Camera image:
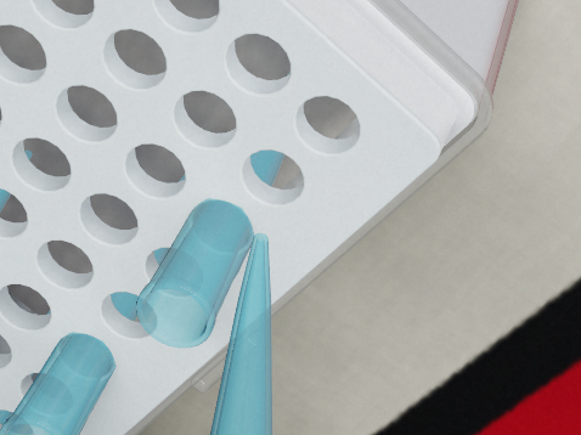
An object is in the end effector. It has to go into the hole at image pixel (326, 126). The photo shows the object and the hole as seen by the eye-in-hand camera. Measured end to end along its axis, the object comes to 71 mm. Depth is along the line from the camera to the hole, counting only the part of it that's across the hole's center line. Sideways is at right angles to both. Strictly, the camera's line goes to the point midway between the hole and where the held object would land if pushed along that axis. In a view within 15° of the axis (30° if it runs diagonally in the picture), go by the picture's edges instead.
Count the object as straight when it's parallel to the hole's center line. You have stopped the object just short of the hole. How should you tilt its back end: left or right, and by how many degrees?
Left, 13.7°

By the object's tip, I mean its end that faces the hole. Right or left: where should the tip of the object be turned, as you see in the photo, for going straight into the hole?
right

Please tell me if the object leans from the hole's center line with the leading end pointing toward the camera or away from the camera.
toward

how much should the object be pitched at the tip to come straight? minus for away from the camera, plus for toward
-3.6°

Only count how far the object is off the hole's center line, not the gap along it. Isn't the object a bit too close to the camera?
Yes

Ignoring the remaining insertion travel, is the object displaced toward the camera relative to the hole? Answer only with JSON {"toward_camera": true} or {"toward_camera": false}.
{"toward_camera": true}

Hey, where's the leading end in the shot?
(260,238)

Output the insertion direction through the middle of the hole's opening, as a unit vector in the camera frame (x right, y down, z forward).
[0.21, -0.61, 0.76]

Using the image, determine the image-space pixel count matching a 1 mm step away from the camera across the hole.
7.3

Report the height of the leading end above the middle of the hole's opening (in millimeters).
31.0

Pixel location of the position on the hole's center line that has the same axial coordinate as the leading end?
(254,277)

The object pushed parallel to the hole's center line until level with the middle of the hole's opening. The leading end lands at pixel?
(333,90)

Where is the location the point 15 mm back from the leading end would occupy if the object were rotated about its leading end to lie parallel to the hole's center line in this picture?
(216,328)
